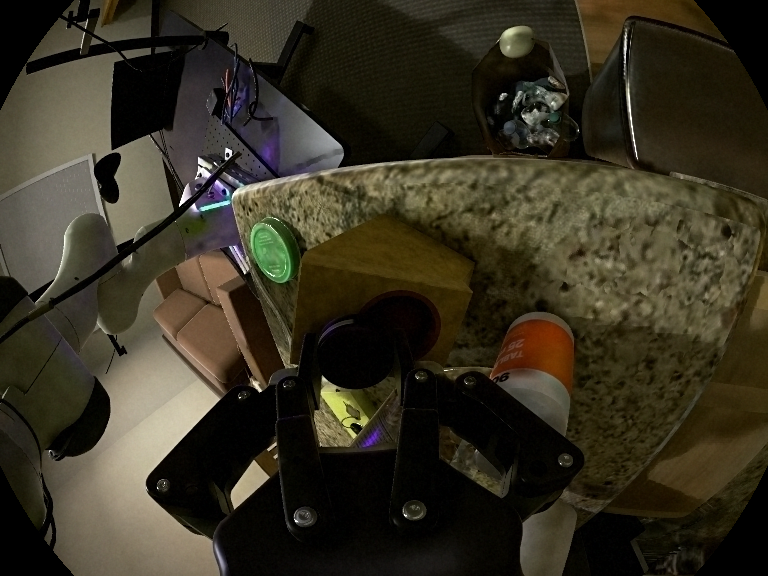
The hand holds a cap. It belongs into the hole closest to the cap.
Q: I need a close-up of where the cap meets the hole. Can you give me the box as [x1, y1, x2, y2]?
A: [210, 220, 480, 490]
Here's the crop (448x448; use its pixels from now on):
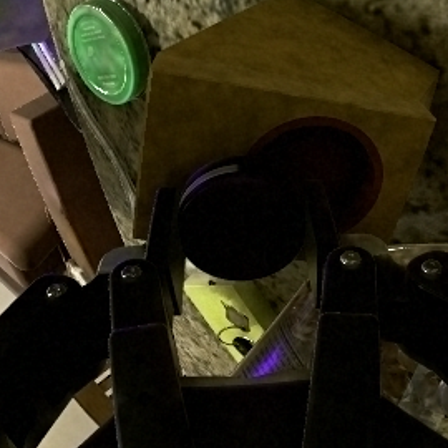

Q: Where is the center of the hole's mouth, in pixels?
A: [311, 184]

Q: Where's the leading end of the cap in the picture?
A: [240, 208]

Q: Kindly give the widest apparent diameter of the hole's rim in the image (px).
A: 129

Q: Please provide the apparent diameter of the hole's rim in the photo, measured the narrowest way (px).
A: 108

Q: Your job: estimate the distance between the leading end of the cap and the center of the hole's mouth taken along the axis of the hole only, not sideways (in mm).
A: 0.6

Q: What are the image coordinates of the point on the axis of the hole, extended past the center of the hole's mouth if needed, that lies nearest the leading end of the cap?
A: [312, 185]

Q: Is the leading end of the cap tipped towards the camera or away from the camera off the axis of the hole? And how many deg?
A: 0°

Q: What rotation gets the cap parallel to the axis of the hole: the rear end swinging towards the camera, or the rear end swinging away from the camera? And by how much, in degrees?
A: 0°

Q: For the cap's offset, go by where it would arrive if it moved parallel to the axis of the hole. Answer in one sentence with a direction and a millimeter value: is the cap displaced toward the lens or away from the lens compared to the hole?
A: It is displaced 4.5 mm away from the lens.

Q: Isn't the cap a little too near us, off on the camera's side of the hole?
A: No

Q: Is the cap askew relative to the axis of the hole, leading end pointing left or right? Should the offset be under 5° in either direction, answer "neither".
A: neither
